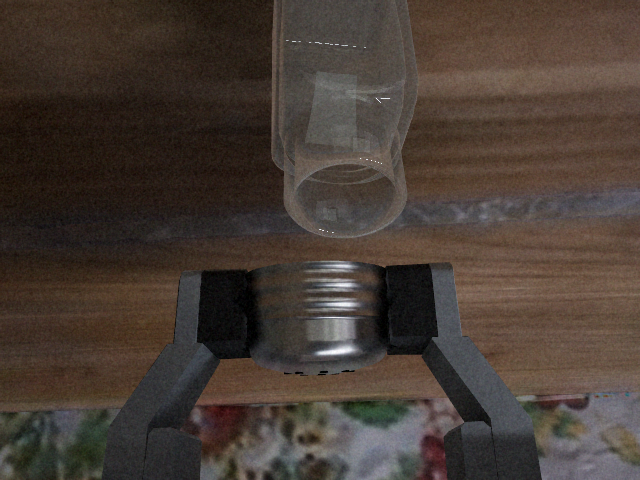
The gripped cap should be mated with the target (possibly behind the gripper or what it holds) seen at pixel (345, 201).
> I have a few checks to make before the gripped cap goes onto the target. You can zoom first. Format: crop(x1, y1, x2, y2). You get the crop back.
crop(140, 100, 480, 440)
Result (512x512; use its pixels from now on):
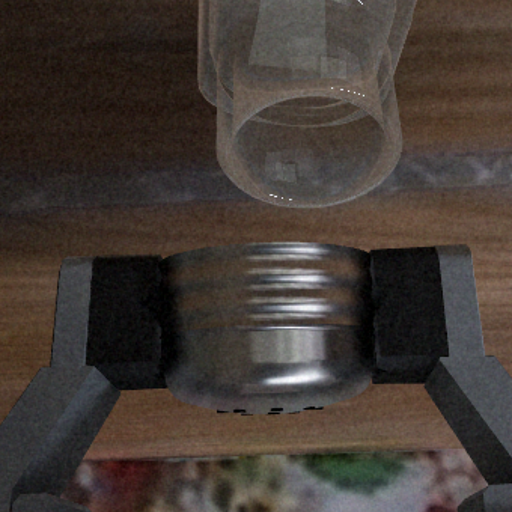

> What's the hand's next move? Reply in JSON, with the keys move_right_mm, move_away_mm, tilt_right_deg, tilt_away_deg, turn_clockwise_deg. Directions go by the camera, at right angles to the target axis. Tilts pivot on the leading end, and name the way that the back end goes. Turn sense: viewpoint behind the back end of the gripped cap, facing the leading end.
{"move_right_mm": 7.6, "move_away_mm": -5.1, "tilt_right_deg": 0, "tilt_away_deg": -23, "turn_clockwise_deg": 0}
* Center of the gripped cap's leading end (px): [265, 263]
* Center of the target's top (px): [309, 152]
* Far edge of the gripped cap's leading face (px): [268, 280]
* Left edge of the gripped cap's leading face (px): [159, 268]
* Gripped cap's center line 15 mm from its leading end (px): [268, 362]
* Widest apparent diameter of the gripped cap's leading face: 213 px
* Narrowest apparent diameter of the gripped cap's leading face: 38 px
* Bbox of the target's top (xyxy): [216, 84, 402, 208]
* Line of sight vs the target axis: 49.1°
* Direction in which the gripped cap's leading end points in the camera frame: [-0.04, -0.97, 0.24]
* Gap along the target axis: 18 mm
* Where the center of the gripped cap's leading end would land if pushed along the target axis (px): [263, 174]
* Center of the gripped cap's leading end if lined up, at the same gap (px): [315, 243]
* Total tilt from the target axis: 23.3°
